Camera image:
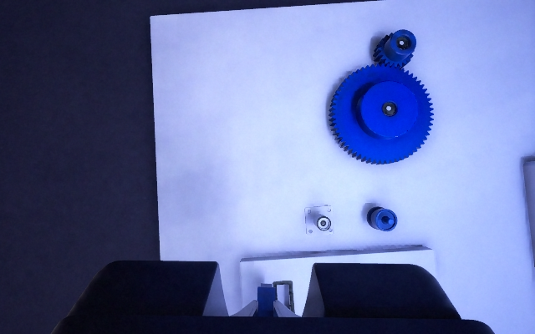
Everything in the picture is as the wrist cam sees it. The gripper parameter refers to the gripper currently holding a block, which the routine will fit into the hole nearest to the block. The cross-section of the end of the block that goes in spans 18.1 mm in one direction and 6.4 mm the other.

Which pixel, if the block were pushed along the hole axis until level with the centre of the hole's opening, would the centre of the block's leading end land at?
(266, 292)

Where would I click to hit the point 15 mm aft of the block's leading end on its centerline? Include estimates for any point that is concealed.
(265, 311)

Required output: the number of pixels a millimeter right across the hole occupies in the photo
1.7

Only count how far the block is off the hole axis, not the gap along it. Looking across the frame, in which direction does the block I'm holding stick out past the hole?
To the left.

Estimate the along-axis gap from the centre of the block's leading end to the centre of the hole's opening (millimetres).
12.0 mm

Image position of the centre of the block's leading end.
(265, 300)

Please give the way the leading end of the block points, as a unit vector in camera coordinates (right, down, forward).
[0.00, 0.06, 1.00]

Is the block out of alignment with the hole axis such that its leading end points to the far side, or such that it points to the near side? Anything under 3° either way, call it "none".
none

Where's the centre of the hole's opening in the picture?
(283, 301)

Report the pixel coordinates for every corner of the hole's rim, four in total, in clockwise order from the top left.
(276, 284), (289, 284), (291, 317), (278, 318)

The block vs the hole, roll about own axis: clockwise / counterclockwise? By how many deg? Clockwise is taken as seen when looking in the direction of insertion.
Clockwise, 6°

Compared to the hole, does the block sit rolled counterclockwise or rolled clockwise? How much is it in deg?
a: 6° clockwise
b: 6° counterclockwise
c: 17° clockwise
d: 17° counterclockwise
a

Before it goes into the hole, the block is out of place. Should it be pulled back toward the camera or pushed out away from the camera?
Pushed out
